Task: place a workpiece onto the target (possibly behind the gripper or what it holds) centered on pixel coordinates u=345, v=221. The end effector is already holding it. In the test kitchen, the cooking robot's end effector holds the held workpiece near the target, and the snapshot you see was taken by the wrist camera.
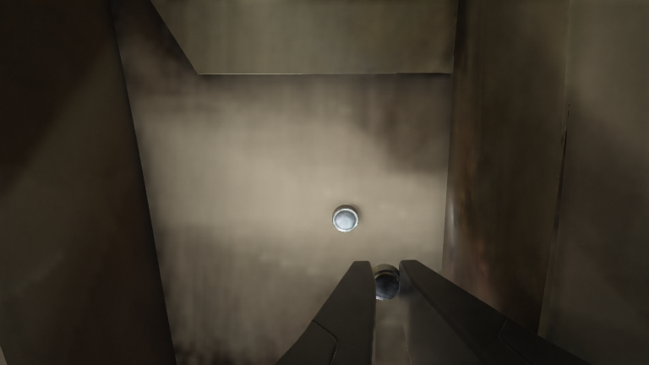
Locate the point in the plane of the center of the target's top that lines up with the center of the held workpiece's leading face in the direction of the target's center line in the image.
(373, 222)
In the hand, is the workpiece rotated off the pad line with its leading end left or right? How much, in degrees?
0 deg
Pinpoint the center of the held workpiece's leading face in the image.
(383, 279)
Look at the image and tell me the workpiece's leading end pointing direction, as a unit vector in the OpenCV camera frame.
[0.01, -0.26, 0.97]
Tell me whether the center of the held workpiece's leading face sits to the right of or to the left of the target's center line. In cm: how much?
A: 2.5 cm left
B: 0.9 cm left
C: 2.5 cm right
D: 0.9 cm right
D
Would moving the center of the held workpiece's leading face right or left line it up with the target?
Left
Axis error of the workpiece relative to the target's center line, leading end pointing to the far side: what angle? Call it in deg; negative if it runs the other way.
4
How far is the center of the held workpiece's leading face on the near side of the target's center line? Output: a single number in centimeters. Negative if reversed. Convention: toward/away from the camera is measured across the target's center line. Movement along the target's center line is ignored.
-0.2
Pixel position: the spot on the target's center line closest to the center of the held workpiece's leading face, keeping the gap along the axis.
(347, 276)
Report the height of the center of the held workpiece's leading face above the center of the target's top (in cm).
3.4 cm
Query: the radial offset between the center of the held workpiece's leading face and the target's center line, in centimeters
0.9 cm
